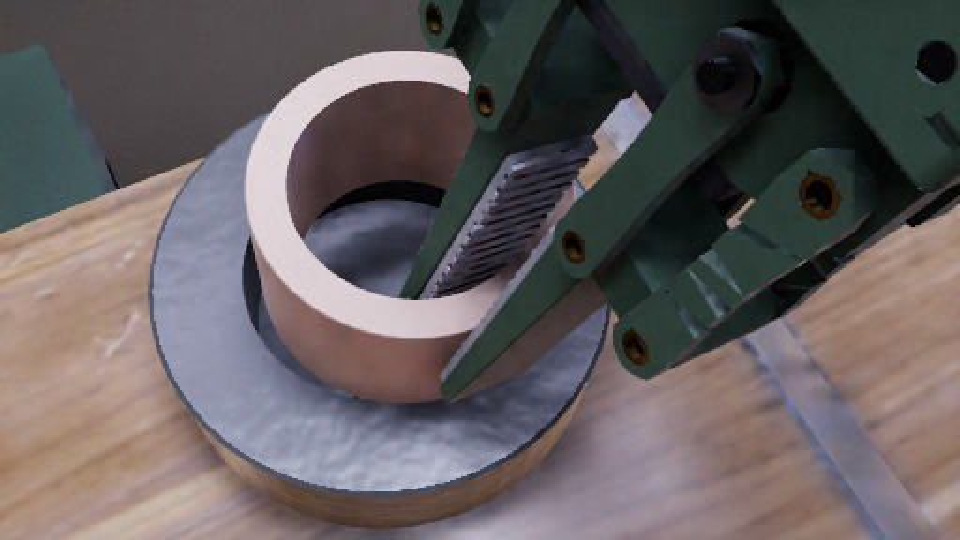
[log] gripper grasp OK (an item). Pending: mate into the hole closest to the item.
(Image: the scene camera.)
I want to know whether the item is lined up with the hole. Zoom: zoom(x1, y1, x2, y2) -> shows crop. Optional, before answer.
zoom(160, 20, 680, 540)
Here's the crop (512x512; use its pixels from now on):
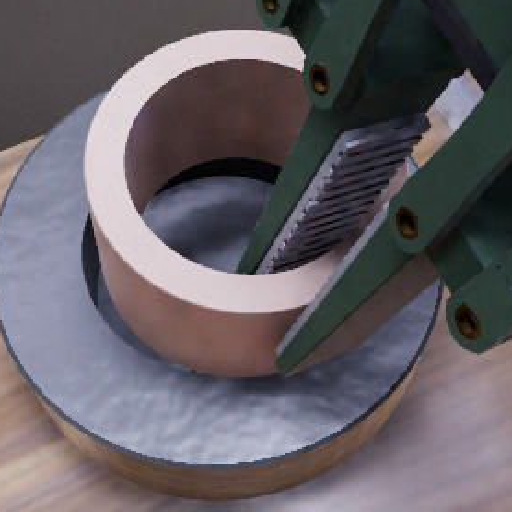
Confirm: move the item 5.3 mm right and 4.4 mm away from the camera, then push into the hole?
Not yet. That move goes the wrong way. Swing the item's rear end 4° left and 2° away from the camera, pivoting on its lower end. Shift the item 5.3 mm left and 4.4 mm away from the camera. Then slide it straight in.
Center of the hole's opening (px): (221, 242)
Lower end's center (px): (239, 247)
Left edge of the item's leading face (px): (101, 251)
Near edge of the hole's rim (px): (228, 373)
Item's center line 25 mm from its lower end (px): (244, 207)
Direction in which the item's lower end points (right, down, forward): [-0.12, 0.42, 0.90]
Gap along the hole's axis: 4.9 mm
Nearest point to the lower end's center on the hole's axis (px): (220, 234)
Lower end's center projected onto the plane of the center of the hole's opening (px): (240, 254)
